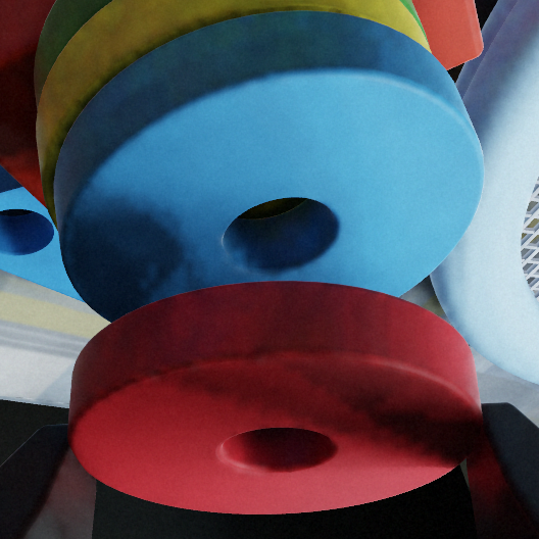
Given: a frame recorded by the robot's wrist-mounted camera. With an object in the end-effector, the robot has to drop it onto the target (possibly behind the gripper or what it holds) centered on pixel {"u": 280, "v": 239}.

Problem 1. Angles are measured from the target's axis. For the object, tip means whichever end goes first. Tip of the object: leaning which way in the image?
Right

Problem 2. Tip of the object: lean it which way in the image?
Left

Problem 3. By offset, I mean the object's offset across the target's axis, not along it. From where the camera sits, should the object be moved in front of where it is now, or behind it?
in front

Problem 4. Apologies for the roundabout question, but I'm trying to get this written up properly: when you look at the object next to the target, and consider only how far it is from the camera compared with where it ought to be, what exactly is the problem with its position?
It's too far from the camera
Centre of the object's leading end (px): x=275, y=385
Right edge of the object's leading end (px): x=474, y=368
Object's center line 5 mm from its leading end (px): x=276, y=427

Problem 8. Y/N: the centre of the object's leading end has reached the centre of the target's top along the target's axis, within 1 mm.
No
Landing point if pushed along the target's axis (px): x=257, y=315
